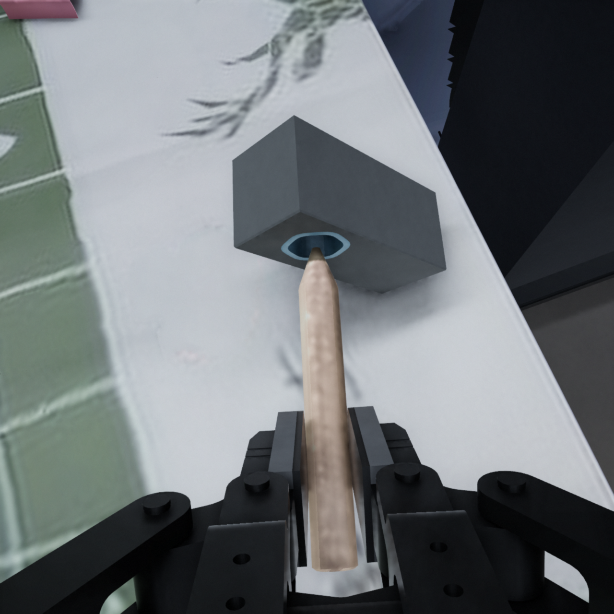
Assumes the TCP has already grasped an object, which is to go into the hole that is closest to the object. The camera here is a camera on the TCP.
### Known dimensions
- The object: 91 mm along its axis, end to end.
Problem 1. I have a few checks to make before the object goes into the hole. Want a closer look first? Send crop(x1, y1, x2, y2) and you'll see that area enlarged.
crop(230, 220, 420, 410)
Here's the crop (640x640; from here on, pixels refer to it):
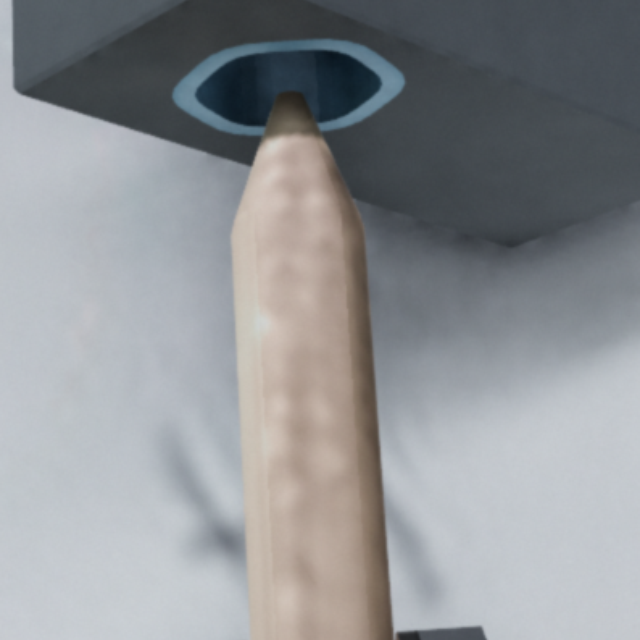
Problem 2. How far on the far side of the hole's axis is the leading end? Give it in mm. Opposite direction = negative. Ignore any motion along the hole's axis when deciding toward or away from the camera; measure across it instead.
-2.8
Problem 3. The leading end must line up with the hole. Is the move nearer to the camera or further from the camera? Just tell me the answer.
Further
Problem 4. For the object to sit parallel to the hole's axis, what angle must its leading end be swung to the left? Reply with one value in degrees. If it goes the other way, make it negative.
0
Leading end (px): [289, 96]
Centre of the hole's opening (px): [288, 89]
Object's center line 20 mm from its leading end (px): [302, 303]
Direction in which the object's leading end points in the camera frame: [-0.05, -0.95, 0.32]
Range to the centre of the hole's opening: 18.3 cm
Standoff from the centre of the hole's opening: 2.0 mm
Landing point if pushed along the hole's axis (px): [288, 76]
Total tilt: 0°
